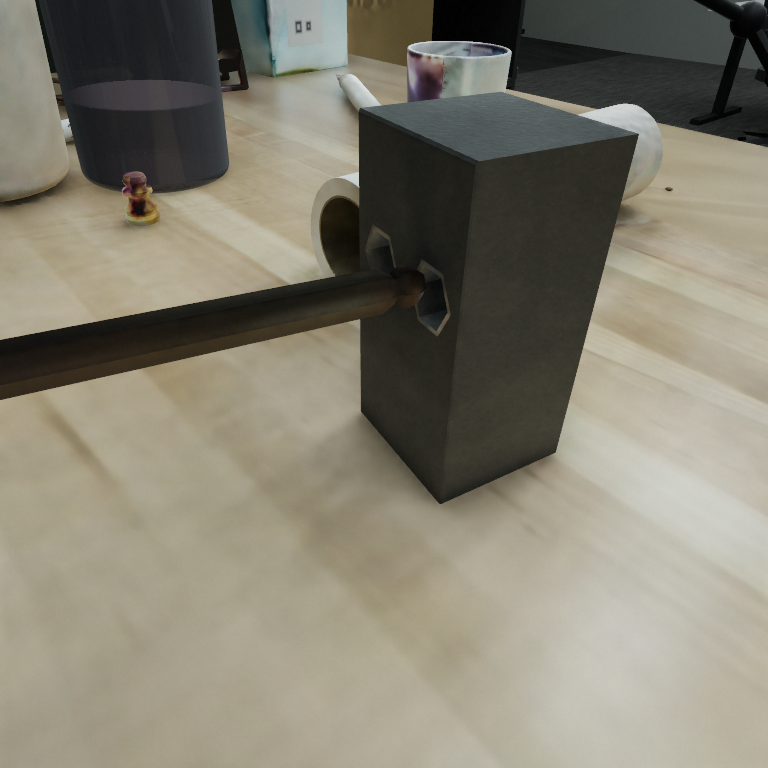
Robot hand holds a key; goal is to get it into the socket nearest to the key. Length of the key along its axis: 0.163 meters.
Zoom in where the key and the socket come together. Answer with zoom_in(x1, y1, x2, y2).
zoom_in(260, 180, 500, 420)
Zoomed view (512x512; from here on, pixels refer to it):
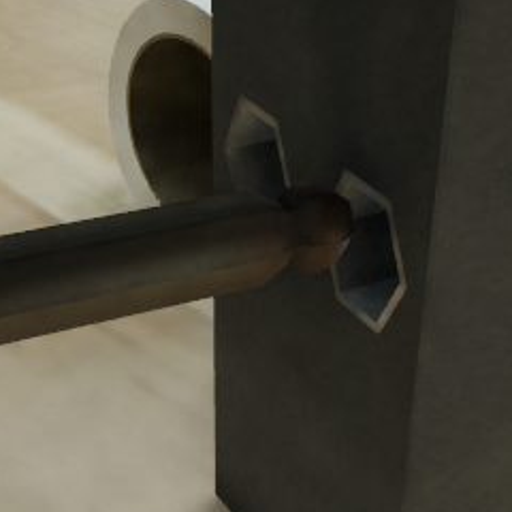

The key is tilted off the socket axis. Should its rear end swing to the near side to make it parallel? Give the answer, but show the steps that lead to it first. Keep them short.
If it were straight, the key would be seen about 60° from end-on
It's seen about 57° from end-on
Its rear end leans 60 - 57 = 3° to the near side, so its leading end points to the far side
Answer: no

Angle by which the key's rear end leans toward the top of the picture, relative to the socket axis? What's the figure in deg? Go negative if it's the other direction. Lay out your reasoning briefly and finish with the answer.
Leading end at (340, 220)
30 mm back along its center line: (87, 272)
If it were straight, that would be at (86, 287)
The difference has a component of 14.2 px toward the top of the picture
At about 10.25 px/mm, that's 14.2 / 10.25 = 1.4 mm
Its rear end leans asin(1.4 / 30) = 3° that way, so its leading end points toward the bottom of the picture
Answer: 3

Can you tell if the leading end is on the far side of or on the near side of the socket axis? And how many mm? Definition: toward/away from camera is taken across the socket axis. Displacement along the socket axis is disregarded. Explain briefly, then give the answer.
Leading end at (340, 220), socket at (362, 252)
Gap along the axis ≈ 2.0 mm
Pushed straight in, it lands at (356, 216)
Its miss has a component of 3.0 px to the near side
Scale that way ≈ 4.67 px/mm
Offset = 3.0 / 4.67 = 0.6 mm
Answer: near side, 0.6 mm

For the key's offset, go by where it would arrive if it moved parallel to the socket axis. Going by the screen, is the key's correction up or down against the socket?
The correction is down on the screen.

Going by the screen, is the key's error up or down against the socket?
The error is up on the screen.

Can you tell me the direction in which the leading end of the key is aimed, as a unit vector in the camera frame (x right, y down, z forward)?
[0.86, -0.25, 0.46]

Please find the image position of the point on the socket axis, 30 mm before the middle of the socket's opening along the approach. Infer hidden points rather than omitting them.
(113, 321)
